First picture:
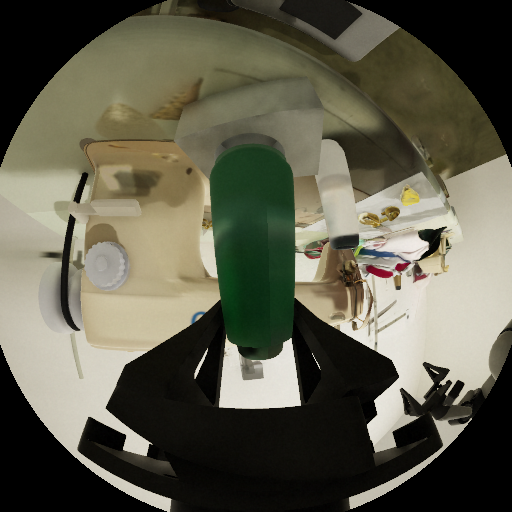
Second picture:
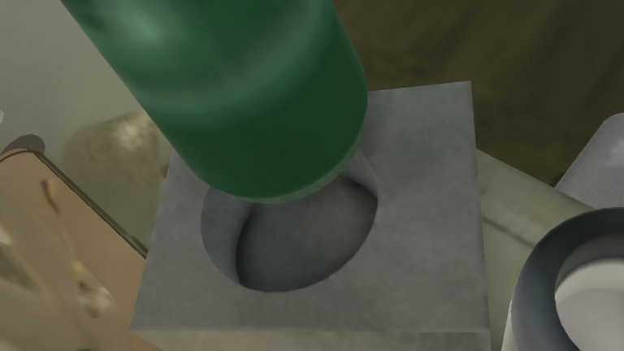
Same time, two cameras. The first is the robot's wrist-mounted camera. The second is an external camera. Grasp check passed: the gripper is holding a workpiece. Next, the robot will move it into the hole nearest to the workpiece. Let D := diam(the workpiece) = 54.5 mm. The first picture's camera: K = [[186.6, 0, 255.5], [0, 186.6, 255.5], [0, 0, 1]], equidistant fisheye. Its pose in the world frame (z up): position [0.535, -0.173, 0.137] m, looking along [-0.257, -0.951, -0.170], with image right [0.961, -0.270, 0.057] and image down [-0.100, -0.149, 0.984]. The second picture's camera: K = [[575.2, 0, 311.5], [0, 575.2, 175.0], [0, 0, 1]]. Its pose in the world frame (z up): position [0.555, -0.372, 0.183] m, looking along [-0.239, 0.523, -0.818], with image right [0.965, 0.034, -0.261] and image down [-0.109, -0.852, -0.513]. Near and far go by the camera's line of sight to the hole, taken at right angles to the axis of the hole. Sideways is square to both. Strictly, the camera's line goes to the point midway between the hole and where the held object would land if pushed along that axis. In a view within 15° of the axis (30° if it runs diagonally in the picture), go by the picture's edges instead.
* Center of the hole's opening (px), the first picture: [249, 158]
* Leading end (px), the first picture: [250, 166]
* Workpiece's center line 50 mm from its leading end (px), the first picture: [254, 237]
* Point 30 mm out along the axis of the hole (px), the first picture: [251, 189]
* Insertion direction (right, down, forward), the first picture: [-0.06, -0.98, 0.17]
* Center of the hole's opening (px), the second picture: [286, 203]
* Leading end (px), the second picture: [282, 127]
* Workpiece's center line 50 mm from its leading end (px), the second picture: [207, 4]
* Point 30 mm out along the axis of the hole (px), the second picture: [252, 149]
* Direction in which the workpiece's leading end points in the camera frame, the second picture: [0.28, 0.46, 0.84]
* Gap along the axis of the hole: 19.6 mm
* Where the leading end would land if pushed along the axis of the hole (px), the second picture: [301, 163]
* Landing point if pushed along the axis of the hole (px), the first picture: [249, 145]
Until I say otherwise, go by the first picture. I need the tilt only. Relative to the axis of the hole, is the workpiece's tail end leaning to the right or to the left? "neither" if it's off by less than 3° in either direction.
neither
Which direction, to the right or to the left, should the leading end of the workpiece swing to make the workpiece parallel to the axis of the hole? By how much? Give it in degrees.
Left, 0.3°
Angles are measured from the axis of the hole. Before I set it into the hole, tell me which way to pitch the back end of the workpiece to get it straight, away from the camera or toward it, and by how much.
Toward the camera by 3.6°
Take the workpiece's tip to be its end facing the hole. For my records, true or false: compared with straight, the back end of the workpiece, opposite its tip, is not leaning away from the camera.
False
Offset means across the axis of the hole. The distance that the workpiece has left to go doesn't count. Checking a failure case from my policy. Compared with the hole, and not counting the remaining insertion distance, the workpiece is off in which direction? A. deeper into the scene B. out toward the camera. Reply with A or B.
B
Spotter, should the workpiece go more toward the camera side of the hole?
No
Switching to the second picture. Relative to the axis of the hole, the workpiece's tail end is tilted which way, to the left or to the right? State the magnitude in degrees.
Left, 2.7°
